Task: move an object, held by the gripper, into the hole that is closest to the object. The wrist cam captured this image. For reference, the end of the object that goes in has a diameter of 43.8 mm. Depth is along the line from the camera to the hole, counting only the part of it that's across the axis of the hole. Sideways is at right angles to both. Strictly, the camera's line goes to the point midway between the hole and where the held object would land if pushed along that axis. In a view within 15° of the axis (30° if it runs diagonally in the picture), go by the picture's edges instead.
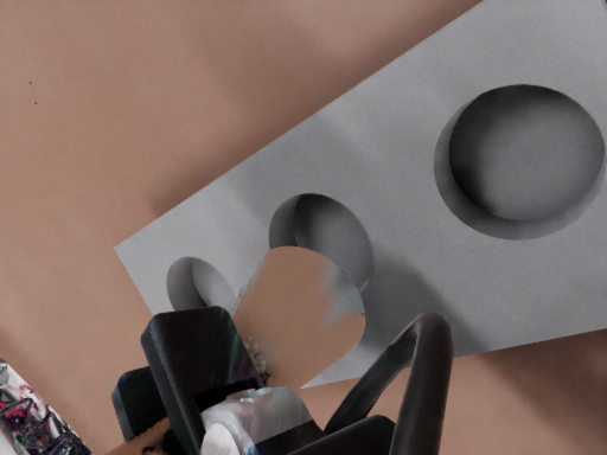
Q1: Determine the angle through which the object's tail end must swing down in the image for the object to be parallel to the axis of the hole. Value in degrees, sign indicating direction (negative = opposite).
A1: -5
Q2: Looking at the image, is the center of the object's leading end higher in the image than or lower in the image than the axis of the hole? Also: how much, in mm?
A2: 11.4 mm lower
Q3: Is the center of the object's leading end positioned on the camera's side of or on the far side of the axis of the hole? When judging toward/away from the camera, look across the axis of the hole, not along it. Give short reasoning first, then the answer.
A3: Leading end at (303,304), hole at (317,250)
Gap along the axis ≈ 27.7 mm
Pushed straight in, it lands at (339,270)
Its miss has a component of 2.6 px towards the camera
Scale that way ≈ 2.08 px/mm
Offset = 2.6 / 2.08 = 1.2 mm
Final answer: Camera's side
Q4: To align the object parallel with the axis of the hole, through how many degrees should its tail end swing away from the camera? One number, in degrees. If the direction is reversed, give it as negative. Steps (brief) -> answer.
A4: Leading end at (303,304)
50 mm back along its center line: (217,410)
If it were straight, that would be at (203,398)
The difference has a component of 2.6 px towards the camera
At about 2.28 px/mm, that's 2.6 / 2.28 = 1.1 mm
Its tail end leans asin(1.1 / 50) = 1° that way, so its leading end points away from the camera
Final answer: 1
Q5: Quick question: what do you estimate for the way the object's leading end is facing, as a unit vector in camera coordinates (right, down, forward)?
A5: [0.42, -0.39, 0.82]
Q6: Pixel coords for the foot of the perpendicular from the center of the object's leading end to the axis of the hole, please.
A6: (279,280)
